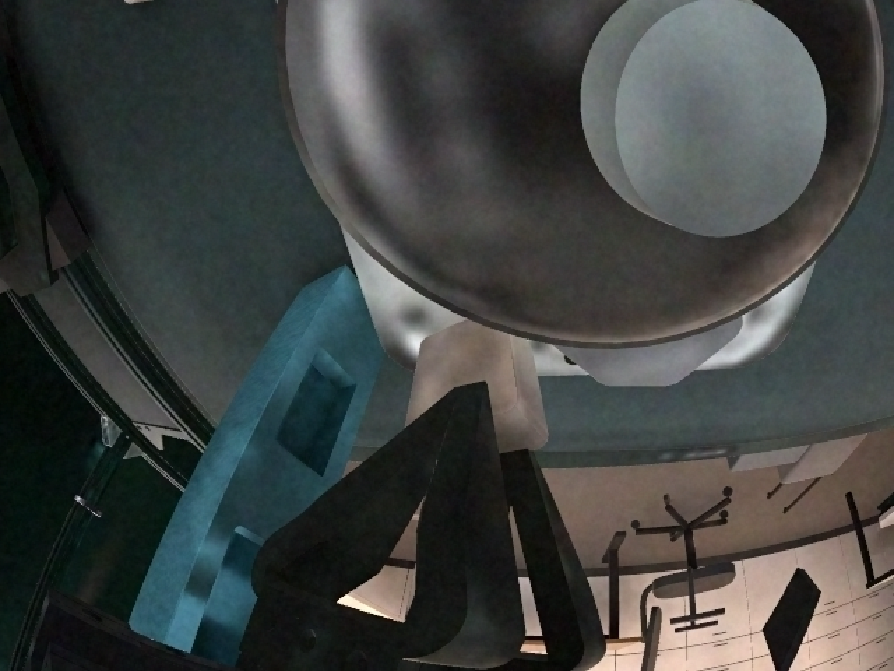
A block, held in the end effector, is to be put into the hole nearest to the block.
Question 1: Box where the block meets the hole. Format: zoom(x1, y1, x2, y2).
zoom(160, 220, 580, 640)
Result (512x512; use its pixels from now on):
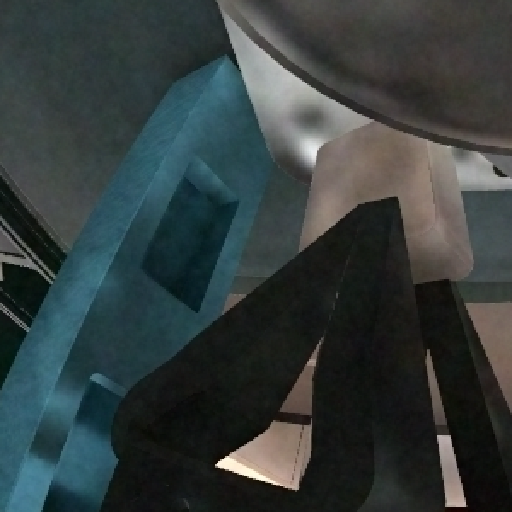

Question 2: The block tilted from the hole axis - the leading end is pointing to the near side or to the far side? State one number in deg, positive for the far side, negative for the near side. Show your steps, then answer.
If it were straight, the block would be seen about 59° from end-on
It's seen about 59° from end-on
Its rear end leans 59 - 59 = 0°
So: 0

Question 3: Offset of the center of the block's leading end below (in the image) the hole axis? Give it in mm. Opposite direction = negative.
6.6

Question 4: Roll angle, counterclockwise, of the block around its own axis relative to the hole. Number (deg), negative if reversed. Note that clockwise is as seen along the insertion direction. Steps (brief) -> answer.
Across its leading end, its midline runs from (320, 281) to (336, 168)
Matched to the hole, that would run from (318, 279) to (338, 170)
So it's rolled about 2° counterclockwise
So: 2

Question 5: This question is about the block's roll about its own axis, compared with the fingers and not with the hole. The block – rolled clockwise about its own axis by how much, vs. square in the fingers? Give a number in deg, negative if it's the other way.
-1

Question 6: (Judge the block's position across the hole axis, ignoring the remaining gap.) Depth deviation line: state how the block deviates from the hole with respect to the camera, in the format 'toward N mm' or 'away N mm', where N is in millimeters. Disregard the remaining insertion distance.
away 12.4 mm

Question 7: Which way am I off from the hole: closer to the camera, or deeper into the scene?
Deeper into the scene.

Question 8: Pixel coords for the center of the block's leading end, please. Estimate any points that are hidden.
(329, 220)

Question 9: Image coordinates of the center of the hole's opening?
(194, 230)

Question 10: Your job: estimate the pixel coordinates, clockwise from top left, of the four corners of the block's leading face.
(315, 145), (356, 189), (343, 299), (293, 259)

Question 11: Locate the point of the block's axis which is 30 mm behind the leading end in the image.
(426, 187)

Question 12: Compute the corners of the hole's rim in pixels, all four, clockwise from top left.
(194, 152), (240, 200), (198, 314), (137, 268)

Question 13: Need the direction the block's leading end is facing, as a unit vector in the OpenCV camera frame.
[-0.83, 0.34, 0.43]

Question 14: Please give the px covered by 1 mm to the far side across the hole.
2.3

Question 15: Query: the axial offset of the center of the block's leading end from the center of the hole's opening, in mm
39.5 mm

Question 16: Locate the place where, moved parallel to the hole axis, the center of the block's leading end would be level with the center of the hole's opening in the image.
(226, 244)
